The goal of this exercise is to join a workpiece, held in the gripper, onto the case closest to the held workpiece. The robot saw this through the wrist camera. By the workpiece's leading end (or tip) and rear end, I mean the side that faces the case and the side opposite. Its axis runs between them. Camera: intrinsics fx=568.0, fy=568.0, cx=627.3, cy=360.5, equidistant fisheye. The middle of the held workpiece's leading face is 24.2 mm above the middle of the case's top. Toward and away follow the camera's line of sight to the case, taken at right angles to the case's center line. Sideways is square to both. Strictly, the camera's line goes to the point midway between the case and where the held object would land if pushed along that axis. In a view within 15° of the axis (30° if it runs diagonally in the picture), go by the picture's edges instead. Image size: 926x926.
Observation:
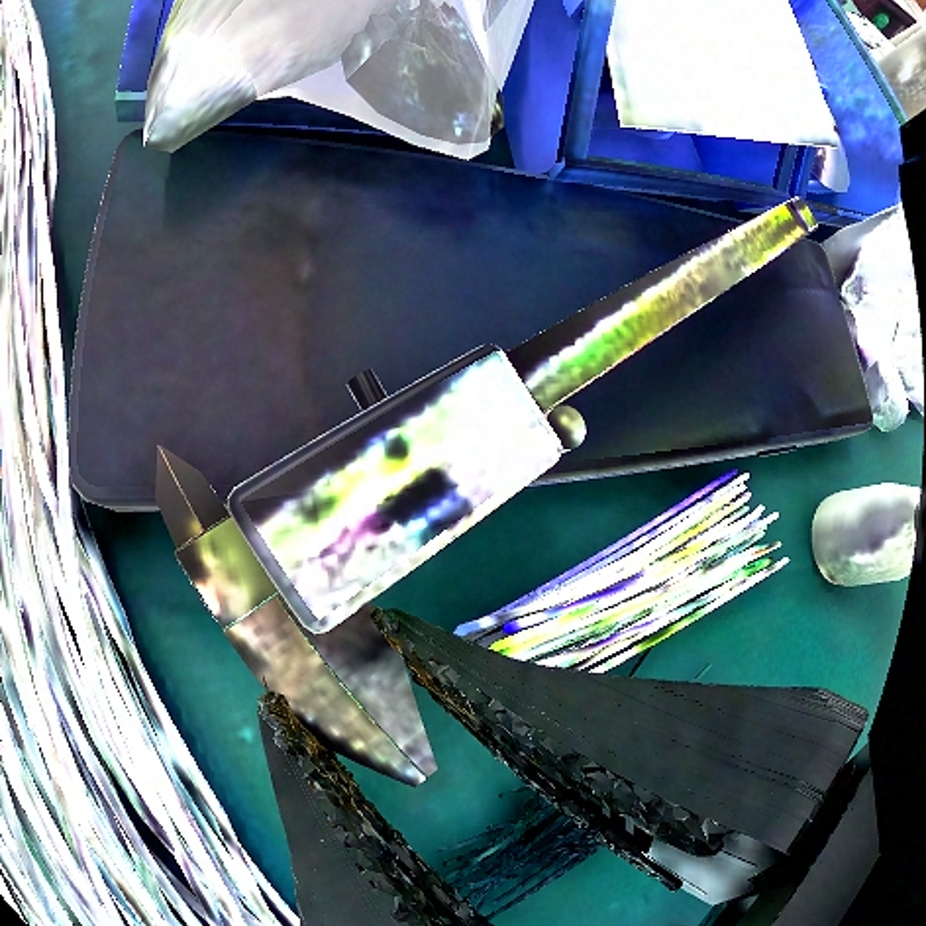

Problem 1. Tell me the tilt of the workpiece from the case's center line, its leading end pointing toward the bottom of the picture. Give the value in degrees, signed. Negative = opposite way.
0

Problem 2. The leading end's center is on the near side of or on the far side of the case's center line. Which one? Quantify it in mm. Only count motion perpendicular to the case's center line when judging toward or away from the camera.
near side, 13.5 mm
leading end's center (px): [642, 331]
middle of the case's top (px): [602, 308]
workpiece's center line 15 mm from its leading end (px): [677, 310]
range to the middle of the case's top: 18.3 cm
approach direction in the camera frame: [-0.57, 0.32, 0.76]
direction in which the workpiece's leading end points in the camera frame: [-0.57, 0.32, 0.76]
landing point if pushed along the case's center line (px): [596, 359]
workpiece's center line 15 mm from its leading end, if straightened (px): [677, 310]
